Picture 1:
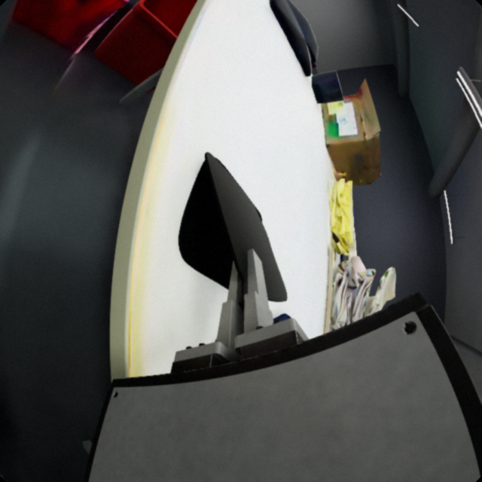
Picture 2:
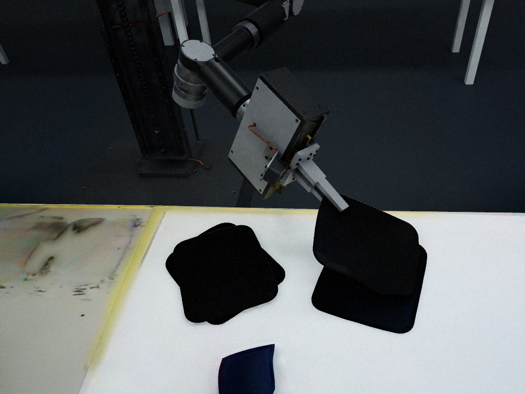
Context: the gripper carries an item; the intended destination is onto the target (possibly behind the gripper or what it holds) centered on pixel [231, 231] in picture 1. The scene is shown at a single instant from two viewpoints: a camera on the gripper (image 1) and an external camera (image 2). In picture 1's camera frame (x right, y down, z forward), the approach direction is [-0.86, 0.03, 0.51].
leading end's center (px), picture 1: (250, 232)
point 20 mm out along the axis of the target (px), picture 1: (247, 230)
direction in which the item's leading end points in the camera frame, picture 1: [-0.86, 0.42, 0.29]
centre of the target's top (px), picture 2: (371, 274)
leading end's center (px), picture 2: (367, 243)
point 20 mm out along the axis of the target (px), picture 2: (372, 263)
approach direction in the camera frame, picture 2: [0.09, 0.74, 0.66]
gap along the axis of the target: 33 mm
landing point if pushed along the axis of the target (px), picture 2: (365, 261)
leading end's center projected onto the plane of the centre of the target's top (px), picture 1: (220, 233)
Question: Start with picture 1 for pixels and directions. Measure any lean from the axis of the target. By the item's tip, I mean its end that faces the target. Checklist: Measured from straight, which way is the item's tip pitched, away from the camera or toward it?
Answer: The tip is pitched 13° toward the camera.
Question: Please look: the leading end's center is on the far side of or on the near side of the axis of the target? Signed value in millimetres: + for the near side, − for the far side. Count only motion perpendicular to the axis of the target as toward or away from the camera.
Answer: +20
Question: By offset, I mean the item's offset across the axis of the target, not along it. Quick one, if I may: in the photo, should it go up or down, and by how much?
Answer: Up, 2 mm
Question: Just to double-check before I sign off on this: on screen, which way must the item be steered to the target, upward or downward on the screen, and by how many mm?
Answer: Upward, 2 mm
